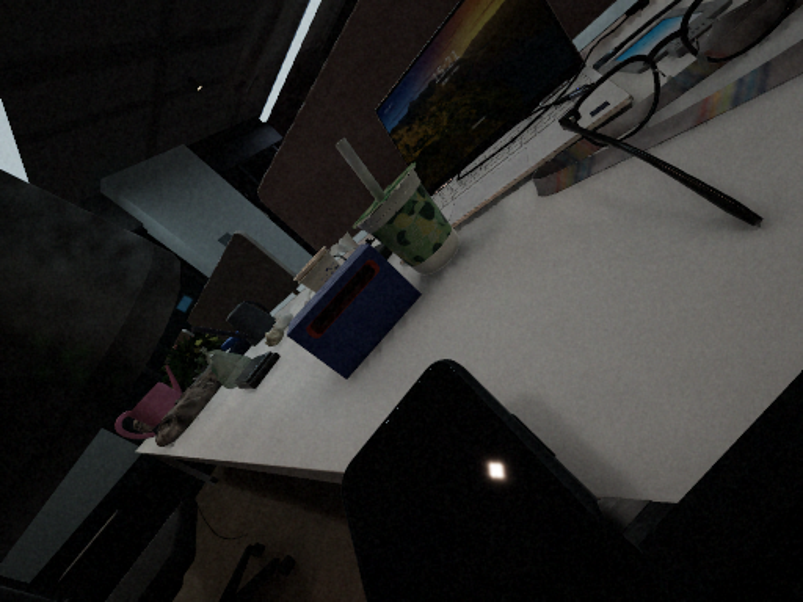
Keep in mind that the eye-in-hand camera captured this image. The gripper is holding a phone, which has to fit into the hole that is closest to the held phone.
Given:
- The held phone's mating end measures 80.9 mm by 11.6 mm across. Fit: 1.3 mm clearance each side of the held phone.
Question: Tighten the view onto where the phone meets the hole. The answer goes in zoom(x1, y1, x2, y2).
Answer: zoom(110, 162, 550, 602)
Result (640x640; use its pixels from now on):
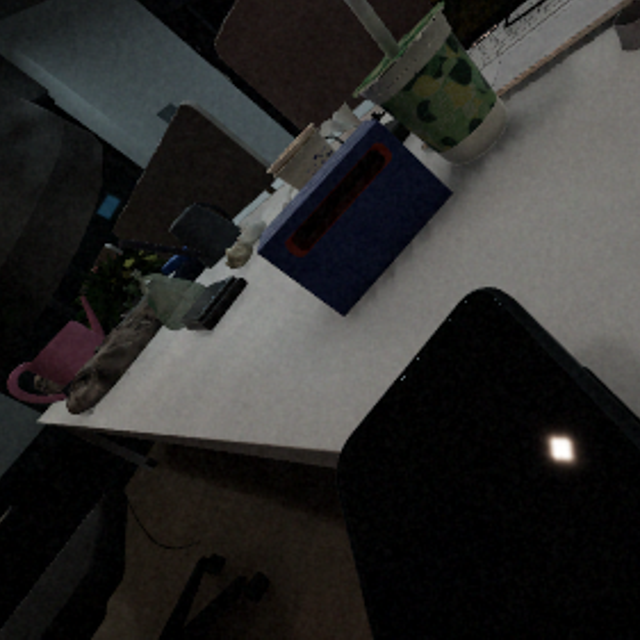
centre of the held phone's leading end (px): [412, 370]
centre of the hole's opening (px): [339, 199]
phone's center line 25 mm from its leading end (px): [445, 432]
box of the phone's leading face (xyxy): [338, 286, 485, 450]
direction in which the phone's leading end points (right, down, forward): [-0.39, -0.37, 0.84]
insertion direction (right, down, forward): [-0.29, -0.18, 0.94]

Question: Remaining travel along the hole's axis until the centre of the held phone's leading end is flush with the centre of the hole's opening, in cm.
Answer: Unclear from nearly end-on: about 15.90 to 19.00 cm. A side view would help.
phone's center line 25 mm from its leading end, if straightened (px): [436, 419]

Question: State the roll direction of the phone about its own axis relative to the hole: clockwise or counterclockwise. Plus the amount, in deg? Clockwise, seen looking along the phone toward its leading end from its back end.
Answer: counterclockwise, 6°

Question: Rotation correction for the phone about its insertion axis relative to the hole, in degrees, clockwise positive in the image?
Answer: +6

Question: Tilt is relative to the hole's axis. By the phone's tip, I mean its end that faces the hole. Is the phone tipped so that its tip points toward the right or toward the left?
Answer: Its tip points toward the left.

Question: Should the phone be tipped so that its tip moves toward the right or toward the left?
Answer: Its tip should move toward the right.

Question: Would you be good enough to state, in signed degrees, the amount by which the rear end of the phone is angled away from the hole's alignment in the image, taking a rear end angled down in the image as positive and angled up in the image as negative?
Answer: +12°

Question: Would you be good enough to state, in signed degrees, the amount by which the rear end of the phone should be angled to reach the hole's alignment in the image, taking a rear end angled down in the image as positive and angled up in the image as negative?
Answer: -12°

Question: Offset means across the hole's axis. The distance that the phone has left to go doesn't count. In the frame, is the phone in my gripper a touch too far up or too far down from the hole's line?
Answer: down

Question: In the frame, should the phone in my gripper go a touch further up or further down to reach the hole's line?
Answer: up
